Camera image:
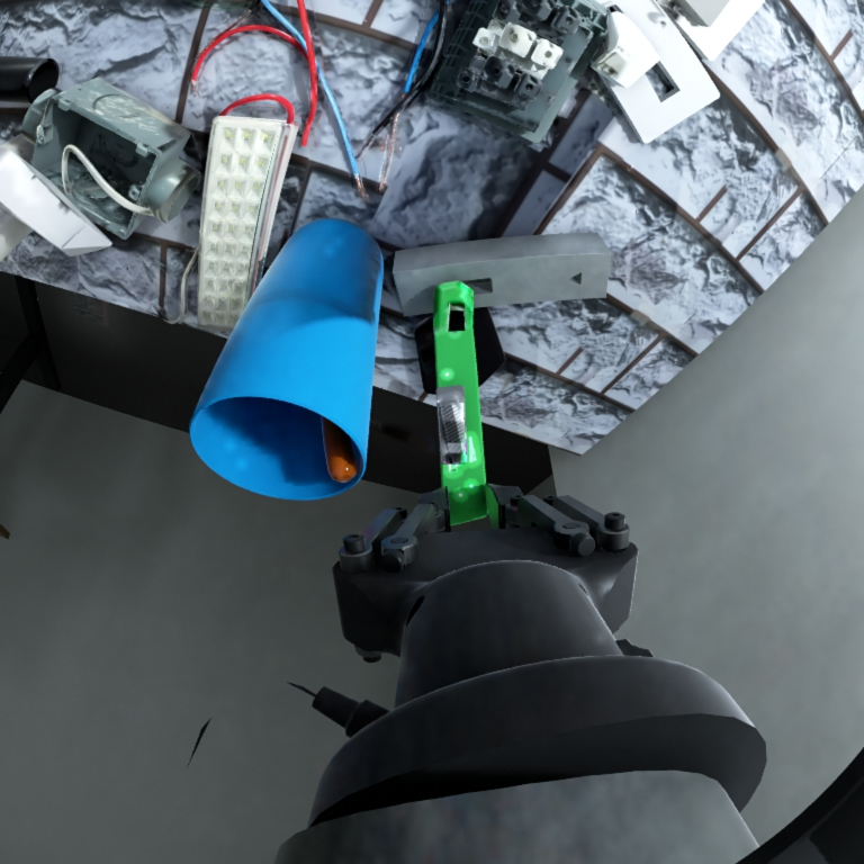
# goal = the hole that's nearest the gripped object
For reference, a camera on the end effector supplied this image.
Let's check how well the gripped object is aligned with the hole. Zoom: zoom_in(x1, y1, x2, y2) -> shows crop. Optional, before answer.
zoom_in(370, 250, 560, 440)
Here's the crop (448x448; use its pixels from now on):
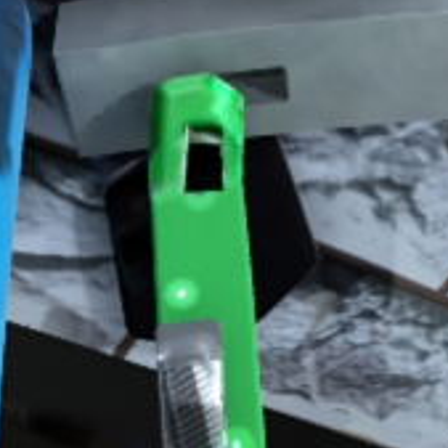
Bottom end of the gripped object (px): (193, 81)
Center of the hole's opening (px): (240, 88)
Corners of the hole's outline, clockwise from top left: (190, 76), (286, 66), (289, 101), (196, 111)
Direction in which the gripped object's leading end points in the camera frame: [-0.02, -0.97, 0.24]
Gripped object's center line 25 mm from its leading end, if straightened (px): (197, 134)
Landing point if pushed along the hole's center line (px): (193, 76)

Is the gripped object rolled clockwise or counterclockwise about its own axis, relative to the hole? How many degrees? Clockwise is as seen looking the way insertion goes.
6 deg clockwise

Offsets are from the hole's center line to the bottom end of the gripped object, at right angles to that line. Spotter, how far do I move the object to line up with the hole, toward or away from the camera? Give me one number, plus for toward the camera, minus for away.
-5.5 mm

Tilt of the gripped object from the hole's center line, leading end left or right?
Right

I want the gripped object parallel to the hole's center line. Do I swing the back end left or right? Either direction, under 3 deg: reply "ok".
ok

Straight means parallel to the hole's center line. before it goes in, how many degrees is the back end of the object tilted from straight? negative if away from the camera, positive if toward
-23°

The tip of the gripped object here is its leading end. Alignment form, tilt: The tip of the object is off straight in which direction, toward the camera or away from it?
The tip is off straight by 23° toward the camera.
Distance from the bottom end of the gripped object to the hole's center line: 13.9 mm
